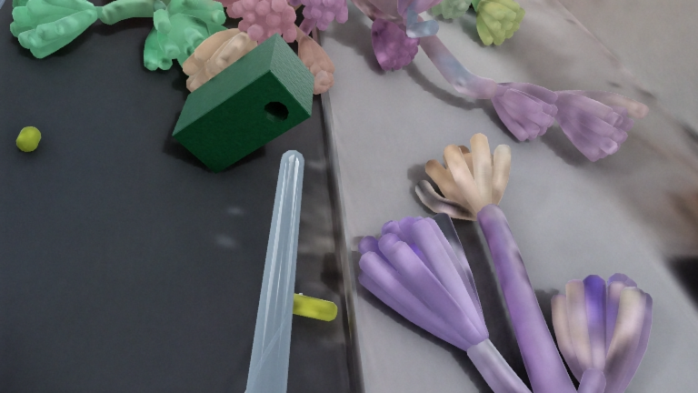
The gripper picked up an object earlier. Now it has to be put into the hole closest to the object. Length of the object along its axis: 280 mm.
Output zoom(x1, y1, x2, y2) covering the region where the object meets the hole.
zoom(200, 50, 400, 250)
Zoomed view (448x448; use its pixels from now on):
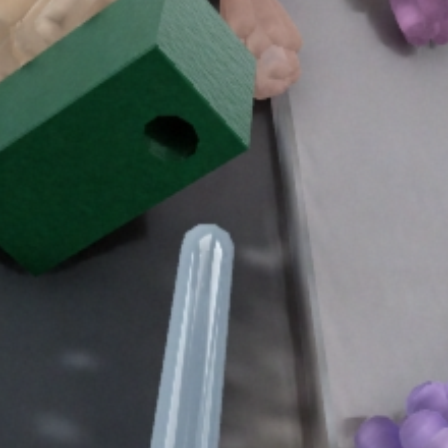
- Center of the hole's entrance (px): (170,138)
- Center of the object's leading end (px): (208,238)
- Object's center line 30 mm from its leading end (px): (193,371)
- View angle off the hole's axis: 34.6°
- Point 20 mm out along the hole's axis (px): (155,224)
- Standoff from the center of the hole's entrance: 19.4 mm
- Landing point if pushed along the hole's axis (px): (218,154)
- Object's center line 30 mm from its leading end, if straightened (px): (188,401)
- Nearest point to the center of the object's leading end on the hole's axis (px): (156,221)
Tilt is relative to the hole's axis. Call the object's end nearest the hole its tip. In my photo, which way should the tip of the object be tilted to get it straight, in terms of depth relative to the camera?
Toward the camera
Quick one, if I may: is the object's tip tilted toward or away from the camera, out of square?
Away
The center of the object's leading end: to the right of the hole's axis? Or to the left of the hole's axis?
Right
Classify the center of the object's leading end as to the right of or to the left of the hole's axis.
Right
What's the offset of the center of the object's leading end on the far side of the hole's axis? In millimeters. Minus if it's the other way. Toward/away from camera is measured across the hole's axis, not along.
+1.4
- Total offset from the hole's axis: 7.3 mm
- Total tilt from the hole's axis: 9.1°
